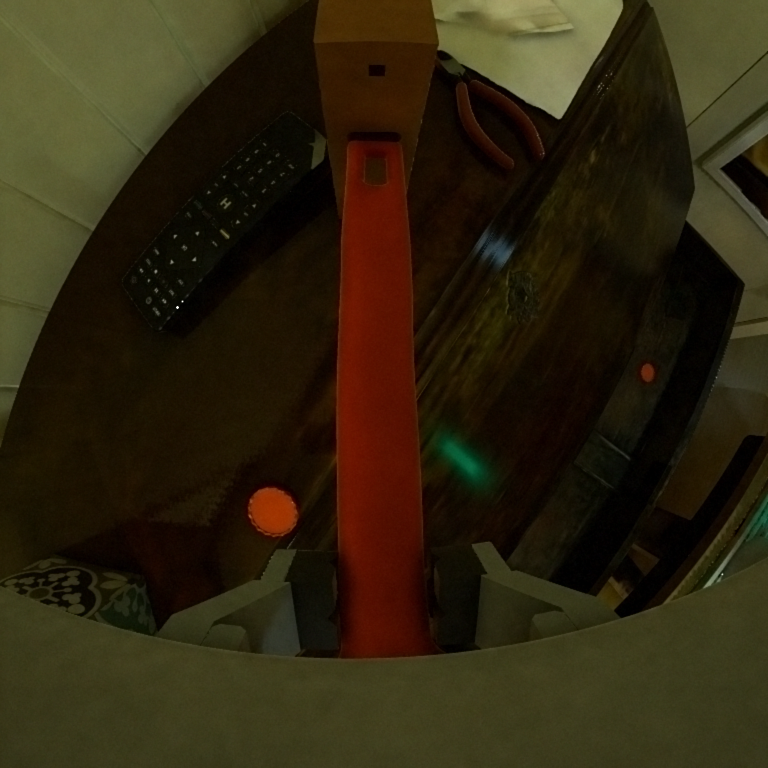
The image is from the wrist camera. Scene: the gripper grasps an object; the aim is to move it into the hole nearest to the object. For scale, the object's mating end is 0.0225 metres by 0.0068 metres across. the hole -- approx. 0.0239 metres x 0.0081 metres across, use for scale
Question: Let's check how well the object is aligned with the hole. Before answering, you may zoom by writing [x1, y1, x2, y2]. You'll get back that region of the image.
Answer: [200, 40, 490, 330]
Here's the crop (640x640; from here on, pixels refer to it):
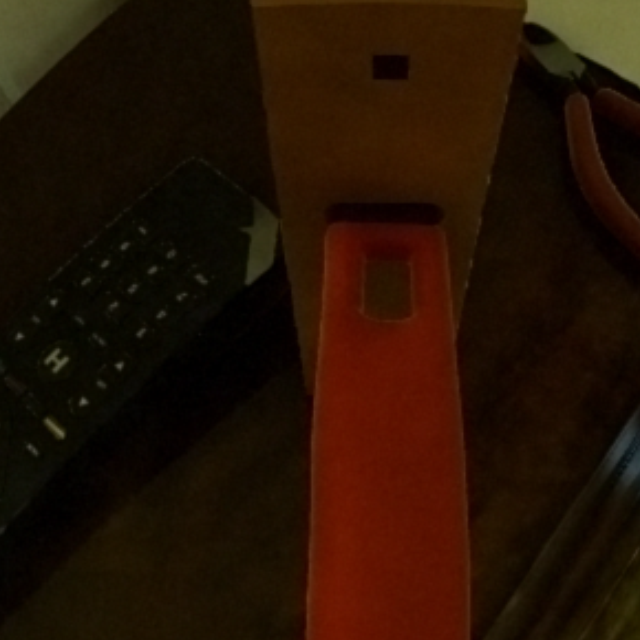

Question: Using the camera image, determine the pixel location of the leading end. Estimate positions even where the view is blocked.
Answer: [385, 231]

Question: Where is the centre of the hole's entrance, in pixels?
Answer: [384, 214]

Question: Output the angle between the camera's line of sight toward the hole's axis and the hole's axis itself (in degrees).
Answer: 53 deg

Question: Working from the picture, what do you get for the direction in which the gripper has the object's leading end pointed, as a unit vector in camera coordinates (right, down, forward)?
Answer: [-0.03, -0.92, 0.40]

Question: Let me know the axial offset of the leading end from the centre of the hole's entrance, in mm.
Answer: 7.7 mm

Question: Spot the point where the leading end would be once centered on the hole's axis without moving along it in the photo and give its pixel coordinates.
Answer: [384, 244]

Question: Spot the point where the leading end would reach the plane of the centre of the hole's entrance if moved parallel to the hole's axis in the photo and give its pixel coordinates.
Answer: [385, 201]

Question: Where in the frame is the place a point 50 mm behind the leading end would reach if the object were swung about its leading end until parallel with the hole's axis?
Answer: [390, 468]

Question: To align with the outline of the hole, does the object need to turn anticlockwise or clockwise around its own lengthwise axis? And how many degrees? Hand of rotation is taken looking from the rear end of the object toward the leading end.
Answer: anticlockwise, 2 deg

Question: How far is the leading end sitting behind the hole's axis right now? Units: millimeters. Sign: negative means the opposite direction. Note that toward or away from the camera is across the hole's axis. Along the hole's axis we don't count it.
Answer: -4.4

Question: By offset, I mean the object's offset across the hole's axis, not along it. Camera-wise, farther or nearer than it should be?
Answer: Nearer

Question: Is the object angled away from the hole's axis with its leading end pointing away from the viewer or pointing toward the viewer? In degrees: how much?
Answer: away, 22 deg

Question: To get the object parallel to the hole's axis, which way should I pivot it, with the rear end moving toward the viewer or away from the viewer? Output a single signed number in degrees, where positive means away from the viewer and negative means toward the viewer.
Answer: 22
